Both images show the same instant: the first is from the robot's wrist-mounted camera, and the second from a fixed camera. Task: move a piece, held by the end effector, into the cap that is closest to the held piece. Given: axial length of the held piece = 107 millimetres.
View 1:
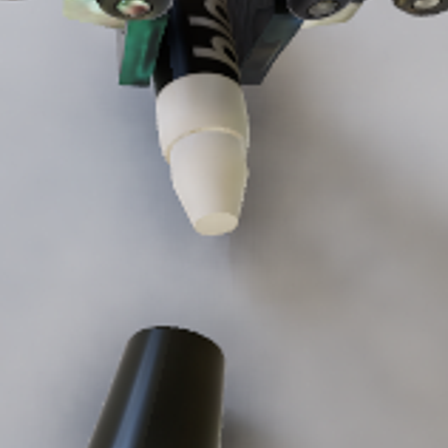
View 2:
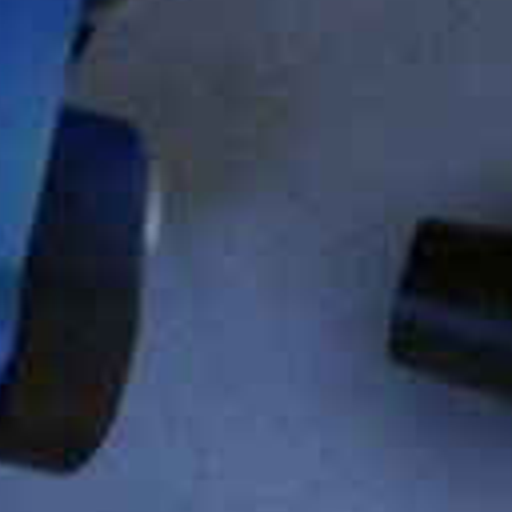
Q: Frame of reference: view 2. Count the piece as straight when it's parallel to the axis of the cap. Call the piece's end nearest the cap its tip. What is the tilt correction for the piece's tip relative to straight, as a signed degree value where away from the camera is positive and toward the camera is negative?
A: -15.5°
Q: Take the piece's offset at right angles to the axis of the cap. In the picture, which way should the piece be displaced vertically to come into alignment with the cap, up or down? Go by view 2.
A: Down
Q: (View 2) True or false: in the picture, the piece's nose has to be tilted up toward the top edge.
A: False
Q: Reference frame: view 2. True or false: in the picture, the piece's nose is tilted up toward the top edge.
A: True
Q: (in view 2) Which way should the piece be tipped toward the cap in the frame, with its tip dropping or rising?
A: dropping
